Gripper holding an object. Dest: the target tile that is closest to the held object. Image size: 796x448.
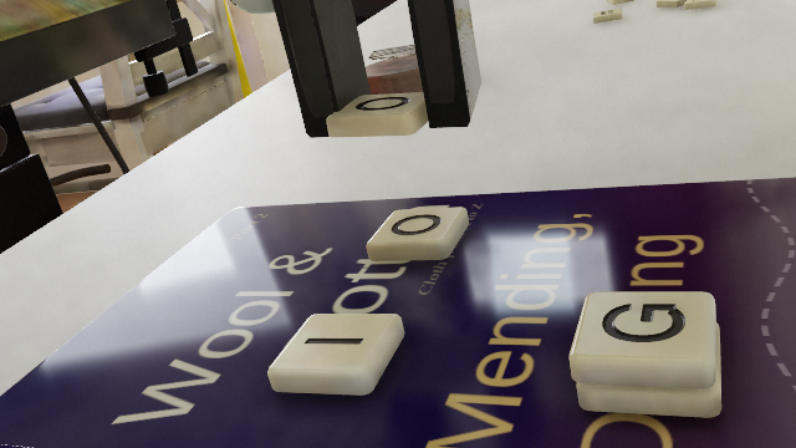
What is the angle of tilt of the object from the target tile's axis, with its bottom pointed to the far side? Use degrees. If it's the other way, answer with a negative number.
-1
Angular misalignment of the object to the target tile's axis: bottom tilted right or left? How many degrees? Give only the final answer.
left, 4 degrees
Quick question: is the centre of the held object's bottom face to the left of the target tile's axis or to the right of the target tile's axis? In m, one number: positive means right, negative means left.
-0.0018
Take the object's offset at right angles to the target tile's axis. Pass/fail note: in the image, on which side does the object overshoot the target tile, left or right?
Left
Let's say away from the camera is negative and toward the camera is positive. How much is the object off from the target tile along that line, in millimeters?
+2.6 mm
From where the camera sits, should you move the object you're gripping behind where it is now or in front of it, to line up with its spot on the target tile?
Behind
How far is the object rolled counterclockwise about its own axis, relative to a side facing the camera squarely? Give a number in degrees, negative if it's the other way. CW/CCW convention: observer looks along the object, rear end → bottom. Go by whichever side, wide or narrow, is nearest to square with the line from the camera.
-23
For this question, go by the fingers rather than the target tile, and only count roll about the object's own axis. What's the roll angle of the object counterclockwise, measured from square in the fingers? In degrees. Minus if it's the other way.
-5
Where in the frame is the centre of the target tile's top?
[416, 224]
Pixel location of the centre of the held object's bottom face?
[385, 123]
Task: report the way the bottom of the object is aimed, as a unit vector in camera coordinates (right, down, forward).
[0.13, 0.92, 0.37]
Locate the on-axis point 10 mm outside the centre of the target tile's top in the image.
[407, 184]
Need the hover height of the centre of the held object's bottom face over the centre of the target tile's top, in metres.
0.0253 m
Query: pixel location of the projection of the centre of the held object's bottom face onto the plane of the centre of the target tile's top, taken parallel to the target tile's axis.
[409, 230]
